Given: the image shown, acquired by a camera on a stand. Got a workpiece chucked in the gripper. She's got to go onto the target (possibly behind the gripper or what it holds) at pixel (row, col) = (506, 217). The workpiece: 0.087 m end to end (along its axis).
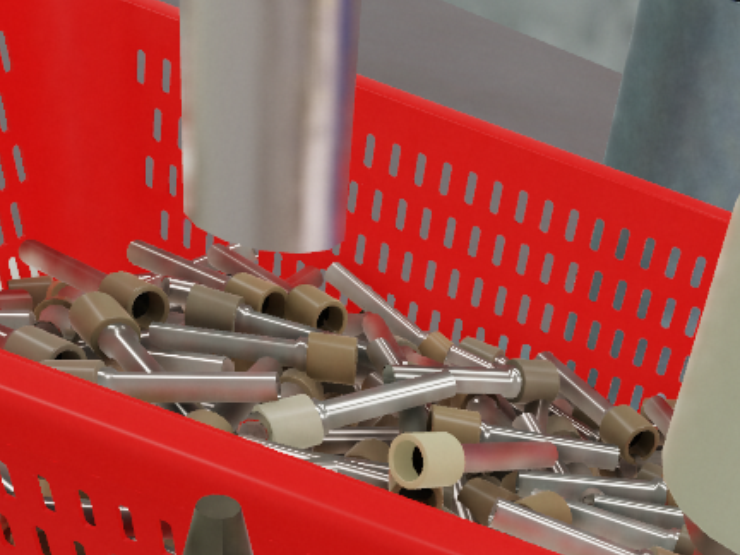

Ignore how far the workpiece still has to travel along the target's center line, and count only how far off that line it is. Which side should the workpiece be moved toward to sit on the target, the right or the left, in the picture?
left
